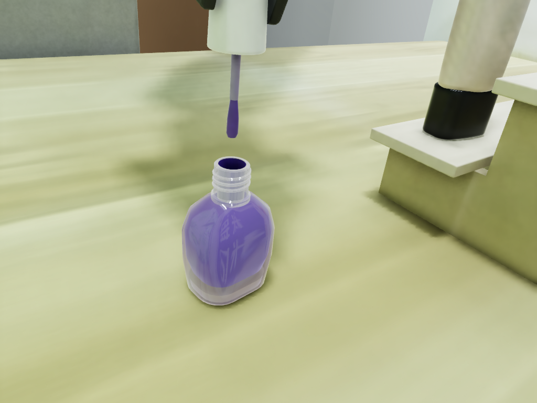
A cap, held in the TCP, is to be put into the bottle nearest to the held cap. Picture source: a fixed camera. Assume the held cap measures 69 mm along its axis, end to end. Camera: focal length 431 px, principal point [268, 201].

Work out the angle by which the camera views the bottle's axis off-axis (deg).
65°
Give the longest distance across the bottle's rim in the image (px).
27 px
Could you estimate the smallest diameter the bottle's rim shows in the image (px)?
12 px
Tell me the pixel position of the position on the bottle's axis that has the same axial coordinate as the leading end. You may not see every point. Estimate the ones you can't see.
[233, 140]
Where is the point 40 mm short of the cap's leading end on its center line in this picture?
[238, 3]
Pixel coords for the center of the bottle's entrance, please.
[232, 163]
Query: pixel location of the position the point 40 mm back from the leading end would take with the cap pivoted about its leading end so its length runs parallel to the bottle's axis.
[238, 3]
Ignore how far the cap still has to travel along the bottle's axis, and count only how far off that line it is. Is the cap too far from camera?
Yes
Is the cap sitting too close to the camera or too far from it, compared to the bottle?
Too far
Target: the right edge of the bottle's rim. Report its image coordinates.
[245, 164]
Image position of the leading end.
[231, 136]
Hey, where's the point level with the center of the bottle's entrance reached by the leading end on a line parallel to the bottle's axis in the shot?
[230, 159]
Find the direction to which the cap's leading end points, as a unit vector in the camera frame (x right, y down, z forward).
[-0.09, 0.87, 0.49]
